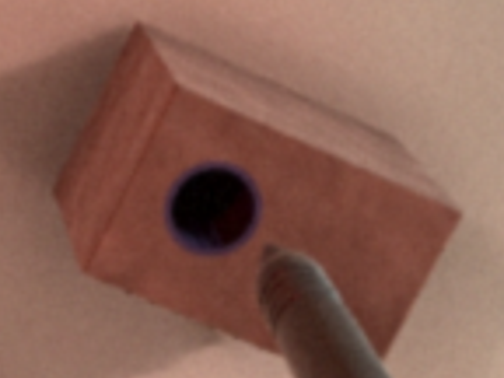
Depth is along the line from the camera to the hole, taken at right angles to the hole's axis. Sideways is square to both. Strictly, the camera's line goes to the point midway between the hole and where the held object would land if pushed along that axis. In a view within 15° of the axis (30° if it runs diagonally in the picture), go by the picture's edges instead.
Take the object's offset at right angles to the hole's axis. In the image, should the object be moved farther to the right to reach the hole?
No

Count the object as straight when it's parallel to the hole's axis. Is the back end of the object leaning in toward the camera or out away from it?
toward

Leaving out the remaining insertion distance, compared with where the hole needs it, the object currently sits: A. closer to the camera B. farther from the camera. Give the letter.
B
